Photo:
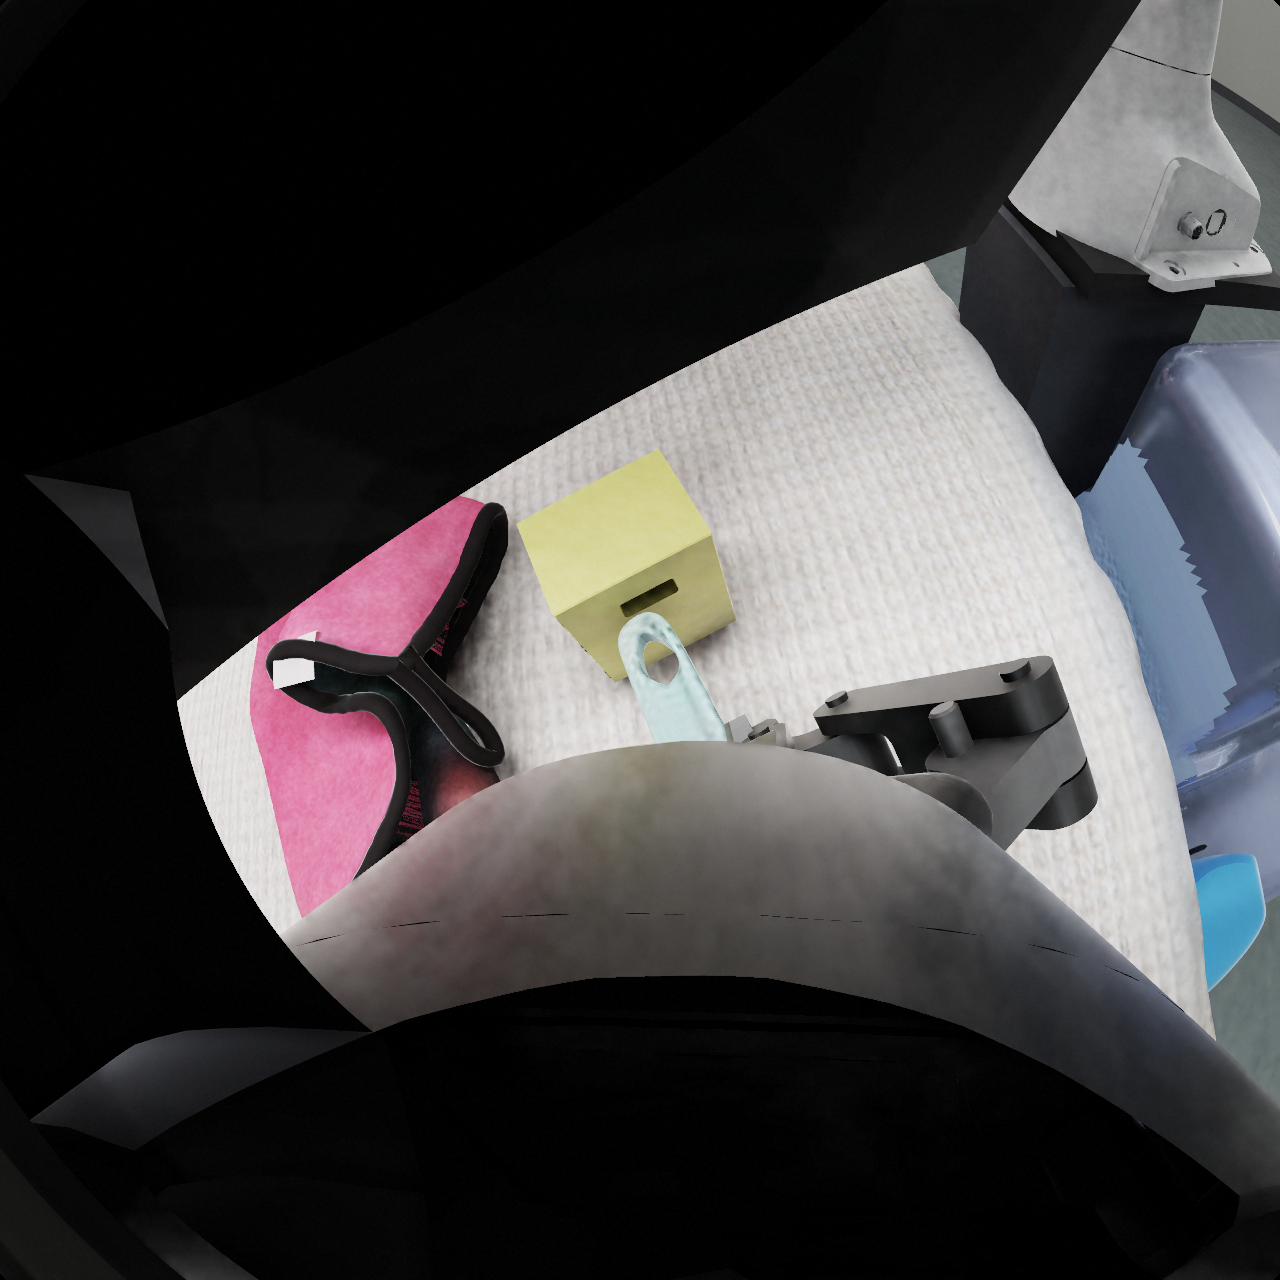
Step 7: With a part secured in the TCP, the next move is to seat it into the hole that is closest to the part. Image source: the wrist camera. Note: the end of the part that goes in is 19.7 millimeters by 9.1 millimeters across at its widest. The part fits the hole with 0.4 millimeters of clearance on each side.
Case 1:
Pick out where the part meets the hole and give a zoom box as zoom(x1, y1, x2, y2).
zoom(510, 510, 740, 740)
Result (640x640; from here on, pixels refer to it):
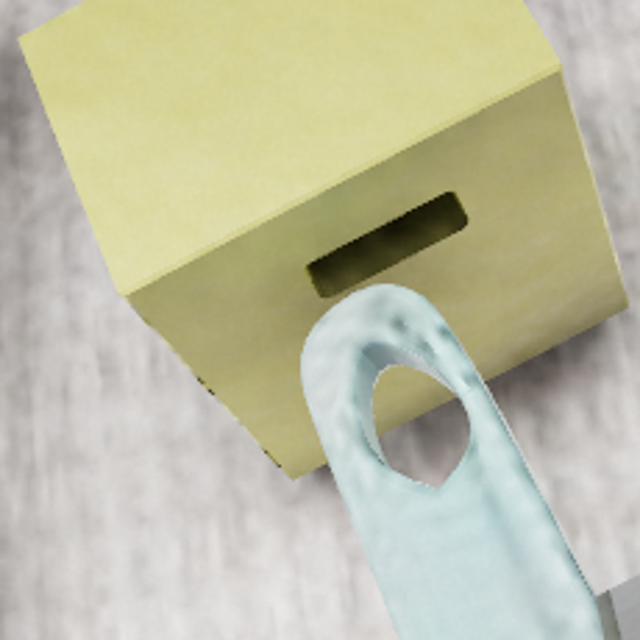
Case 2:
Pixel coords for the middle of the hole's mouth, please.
(387, 245)
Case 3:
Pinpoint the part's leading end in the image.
(357, 307)
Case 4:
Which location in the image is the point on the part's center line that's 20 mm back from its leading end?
(423, 447)
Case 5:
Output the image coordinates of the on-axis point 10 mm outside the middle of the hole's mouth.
(420, 311)
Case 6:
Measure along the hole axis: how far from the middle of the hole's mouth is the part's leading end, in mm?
6.3 mm
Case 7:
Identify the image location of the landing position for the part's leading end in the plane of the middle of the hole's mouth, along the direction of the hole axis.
(337, 266)
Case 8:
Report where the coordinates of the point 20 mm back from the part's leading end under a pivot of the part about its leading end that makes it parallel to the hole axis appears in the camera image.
(425, 447)
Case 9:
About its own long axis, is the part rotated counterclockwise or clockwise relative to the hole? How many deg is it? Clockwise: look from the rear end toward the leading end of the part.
3° counterclockwise
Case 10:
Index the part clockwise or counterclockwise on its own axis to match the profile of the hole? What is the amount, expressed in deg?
3° clockwise
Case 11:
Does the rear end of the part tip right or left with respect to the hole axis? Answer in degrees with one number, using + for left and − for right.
1
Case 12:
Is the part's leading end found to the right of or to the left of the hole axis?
Left
